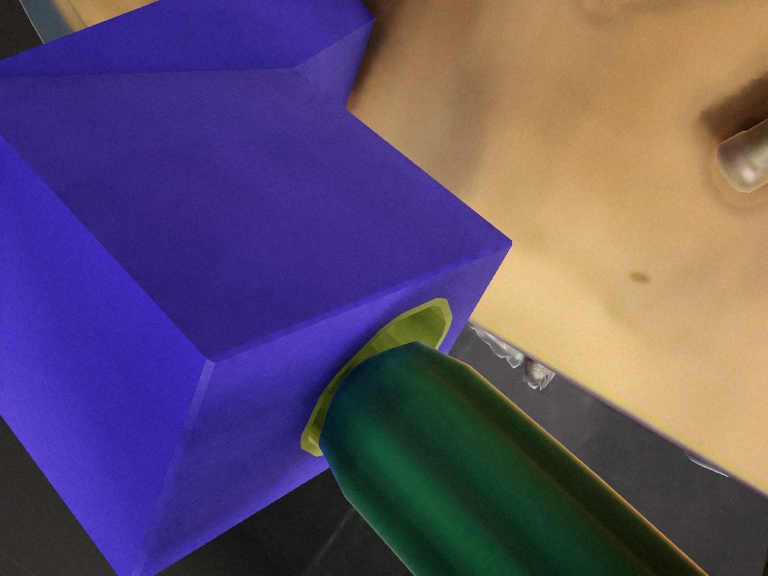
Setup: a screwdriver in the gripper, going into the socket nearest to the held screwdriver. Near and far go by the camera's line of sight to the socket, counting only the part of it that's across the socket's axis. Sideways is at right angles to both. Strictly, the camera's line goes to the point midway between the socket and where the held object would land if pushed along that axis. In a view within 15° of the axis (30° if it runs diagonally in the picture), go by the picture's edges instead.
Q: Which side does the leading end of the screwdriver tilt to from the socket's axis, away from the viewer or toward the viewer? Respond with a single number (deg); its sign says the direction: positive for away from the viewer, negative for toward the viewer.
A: -1
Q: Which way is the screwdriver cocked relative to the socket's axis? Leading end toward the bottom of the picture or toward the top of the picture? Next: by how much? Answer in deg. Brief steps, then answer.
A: Leading end at [358, 381]
30 mm back along its center line: [531, 552]
If it were straight, that would be at [532, 552]
The difference has a component of 0.6 px toward the bottom of the picture
At about 8.61 px/mm, that's 0.6 / 8.61 = 0.1 mm
Its rear end leans asin(0.1 / 30) = 0° that way
So: 0°
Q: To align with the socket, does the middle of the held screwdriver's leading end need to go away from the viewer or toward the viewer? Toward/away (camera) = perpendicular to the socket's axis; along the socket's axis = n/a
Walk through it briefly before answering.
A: Leading end at [358, 381], socket at [380, 379]
Gap along the axis ≈ 1.6 mm
Pushed straight in, it lands at [349, 373]
Its miss has a component of 26.2 px toward the viewer
Scale that way ≈ 2.3 px/mm
Offset = 26.2 / 2.3 = 11.4 mm
So: away
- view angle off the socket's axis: 72°
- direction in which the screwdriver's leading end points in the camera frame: [-0.69, -0.63, 0.36]
